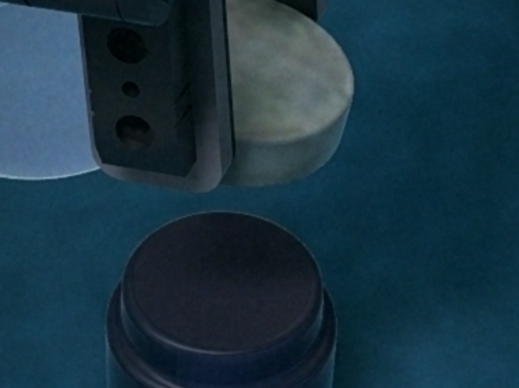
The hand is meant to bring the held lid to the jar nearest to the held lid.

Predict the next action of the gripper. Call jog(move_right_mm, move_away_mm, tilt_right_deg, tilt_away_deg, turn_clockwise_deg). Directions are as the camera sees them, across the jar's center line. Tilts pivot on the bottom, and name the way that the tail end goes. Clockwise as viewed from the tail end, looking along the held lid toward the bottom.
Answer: jog(0.8, -8.5, -10, -6, 0)
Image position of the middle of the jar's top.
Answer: [222, 279]
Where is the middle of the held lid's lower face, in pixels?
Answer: [223, 109]
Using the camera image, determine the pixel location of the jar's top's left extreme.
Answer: [121, 276]
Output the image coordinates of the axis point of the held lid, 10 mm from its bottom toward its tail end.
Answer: [235, 62]
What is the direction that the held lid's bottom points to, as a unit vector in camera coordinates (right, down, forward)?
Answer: [-0.22, 0.73, 0.65]
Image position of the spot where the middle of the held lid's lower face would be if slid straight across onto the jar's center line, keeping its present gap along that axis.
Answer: [227, 145]
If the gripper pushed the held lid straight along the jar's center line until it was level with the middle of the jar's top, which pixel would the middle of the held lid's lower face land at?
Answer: [219, 243]
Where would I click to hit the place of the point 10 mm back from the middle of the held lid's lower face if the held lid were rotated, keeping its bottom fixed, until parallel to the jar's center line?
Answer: [224, 65]
